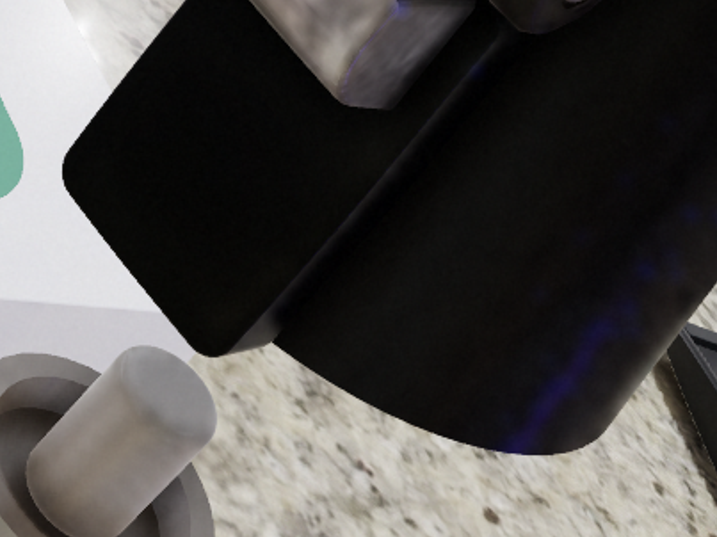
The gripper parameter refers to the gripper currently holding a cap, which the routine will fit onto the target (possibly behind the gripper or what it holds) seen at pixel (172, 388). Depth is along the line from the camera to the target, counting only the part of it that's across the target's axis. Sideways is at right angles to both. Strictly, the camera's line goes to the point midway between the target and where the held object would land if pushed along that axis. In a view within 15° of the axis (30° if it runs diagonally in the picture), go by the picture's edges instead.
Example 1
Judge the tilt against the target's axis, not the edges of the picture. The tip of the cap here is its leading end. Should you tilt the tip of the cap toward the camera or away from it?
away

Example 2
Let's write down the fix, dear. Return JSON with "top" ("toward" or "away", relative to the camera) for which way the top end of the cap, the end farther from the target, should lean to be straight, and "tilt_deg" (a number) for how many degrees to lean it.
{"top": "toward", "tilt_deg": 3}

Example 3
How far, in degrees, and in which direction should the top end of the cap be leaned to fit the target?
9° to the right

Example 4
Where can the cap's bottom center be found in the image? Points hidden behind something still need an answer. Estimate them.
(370, 253)

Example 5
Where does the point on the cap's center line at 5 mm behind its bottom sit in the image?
(397, 211)

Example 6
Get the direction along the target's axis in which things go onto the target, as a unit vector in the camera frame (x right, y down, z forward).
[-0.55, 0.70, 0.46]

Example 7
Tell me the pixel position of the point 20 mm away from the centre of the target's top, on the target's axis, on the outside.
(296, 257)

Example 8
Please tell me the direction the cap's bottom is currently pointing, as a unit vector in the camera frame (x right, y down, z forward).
[-0.45, 0.81, 0.38]

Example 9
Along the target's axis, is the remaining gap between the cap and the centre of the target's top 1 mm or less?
No

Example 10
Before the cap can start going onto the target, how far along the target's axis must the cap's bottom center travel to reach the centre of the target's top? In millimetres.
24.4 mm

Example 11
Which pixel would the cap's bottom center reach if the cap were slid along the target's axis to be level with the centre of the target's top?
(215, 413)

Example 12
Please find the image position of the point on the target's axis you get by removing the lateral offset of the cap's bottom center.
(325, 226)

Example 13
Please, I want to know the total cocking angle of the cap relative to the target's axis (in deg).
10°
